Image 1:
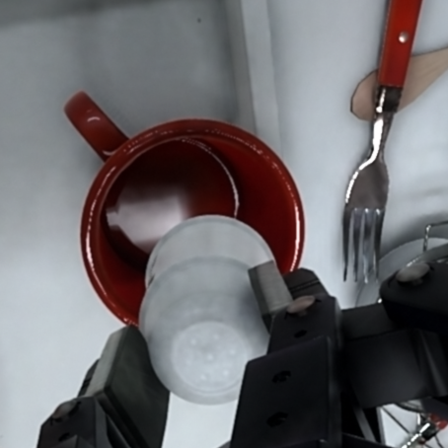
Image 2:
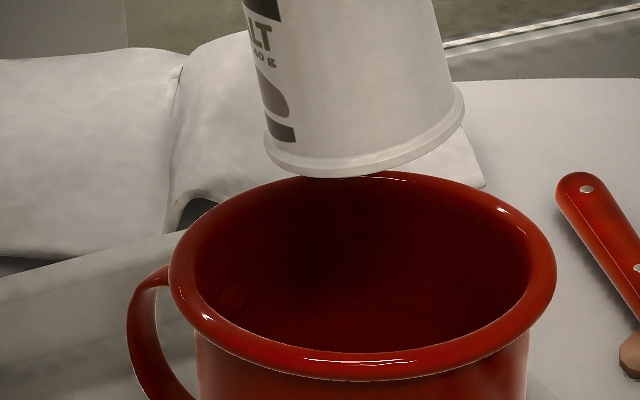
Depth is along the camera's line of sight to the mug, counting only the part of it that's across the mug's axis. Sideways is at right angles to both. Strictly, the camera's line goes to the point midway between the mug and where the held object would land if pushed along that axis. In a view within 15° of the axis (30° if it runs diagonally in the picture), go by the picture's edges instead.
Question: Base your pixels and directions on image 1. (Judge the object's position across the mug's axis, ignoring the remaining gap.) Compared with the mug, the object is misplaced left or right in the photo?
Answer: Left

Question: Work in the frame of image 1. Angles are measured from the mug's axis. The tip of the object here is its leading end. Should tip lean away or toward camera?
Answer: toward

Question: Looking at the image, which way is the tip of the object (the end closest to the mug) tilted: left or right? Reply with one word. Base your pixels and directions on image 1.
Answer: right

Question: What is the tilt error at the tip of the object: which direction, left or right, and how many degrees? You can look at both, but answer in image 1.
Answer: Right, 7°

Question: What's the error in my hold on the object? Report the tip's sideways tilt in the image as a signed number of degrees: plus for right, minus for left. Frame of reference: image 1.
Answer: 7°

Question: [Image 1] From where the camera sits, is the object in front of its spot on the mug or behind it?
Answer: behind

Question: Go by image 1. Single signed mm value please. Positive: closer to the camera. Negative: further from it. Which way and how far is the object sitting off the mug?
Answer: -4.4
